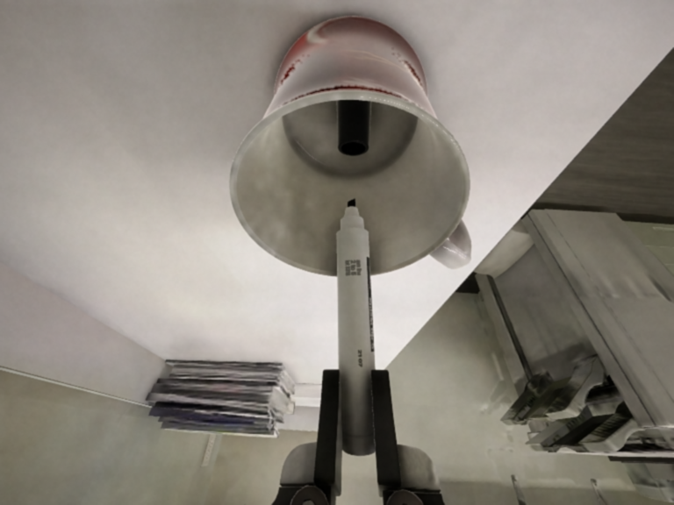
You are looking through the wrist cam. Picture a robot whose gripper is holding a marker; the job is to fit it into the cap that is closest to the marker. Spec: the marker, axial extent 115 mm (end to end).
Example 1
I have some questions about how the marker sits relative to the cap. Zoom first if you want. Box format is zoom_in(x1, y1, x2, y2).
zoom_in(260, 110, 440, 290)
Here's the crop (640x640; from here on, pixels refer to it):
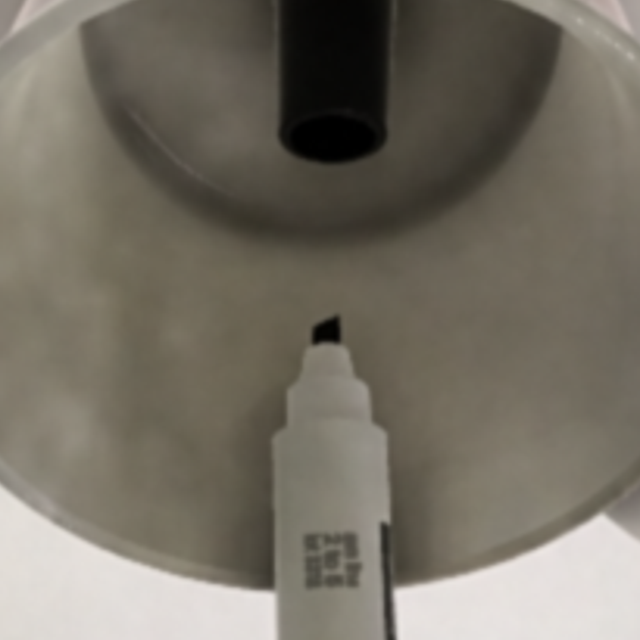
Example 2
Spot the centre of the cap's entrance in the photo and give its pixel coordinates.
(332, 138)
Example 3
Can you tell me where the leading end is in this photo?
(328, 318)
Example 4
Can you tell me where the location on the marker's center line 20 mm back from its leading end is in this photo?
(332, 441)
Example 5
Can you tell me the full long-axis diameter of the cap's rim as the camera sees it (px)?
87
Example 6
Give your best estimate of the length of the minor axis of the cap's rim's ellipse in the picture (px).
45
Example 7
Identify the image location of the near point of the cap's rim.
(333, 113)
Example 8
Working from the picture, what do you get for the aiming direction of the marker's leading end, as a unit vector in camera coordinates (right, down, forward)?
[-0.01, -0.96, 0.27]
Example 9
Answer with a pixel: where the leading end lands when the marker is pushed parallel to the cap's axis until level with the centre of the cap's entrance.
(333, 151)
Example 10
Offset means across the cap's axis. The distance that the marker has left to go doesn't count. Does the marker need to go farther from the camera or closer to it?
Closer to the camera, by 4 mm.
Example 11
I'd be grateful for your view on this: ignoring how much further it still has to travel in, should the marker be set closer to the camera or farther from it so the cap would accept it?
closer
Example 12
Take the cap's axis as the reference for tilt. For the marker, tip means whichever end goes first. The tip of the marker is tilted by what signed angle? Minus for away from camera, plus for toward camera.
-9°
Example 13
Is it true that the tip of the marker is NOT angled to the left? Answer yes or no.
no
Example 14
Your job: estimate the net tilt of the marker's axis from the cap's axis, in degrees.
9
